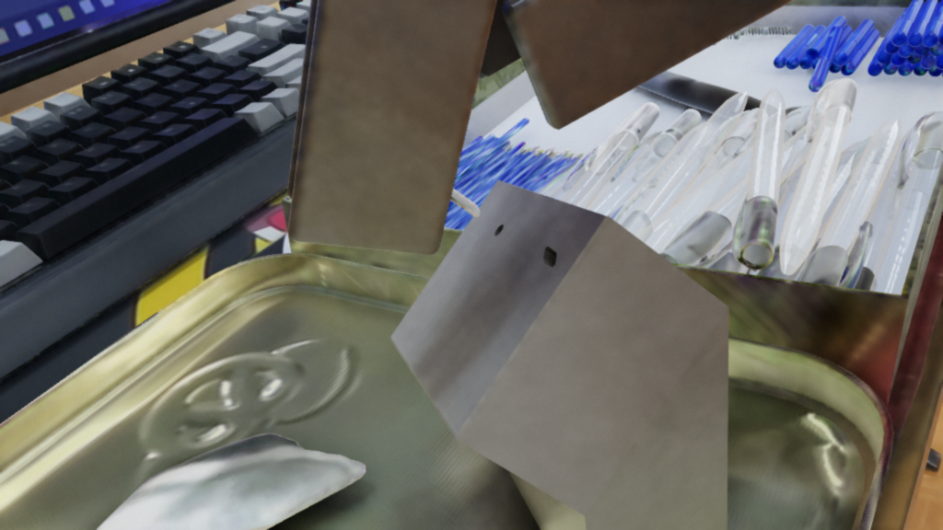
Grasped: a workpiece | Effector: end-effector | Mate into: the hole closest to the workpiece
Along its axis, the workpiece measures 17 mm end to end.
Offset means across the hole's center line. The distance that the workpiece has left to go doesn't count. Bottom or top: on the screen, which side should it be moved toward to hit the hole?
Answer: top
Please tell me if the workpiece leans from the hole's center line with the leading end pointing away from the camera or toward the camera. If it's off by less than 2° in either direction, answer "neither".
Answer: neither
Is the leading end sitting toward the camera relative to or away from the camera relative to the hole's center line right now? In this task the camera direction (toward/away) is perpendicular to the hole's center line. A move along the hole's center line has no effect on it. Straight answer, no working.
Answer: away
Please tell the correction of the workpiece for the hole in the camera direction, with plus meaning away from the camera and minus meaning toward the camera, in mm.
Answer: -1.3 mm
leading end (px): [478, 212]
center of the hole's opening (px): [550, 256]
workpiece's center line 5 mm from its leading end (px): [456, 197]
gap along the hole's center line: 16.3 mm
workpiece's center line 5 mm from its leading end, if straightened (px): [456, 197]
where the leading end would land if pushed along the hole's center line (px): [544, 259]
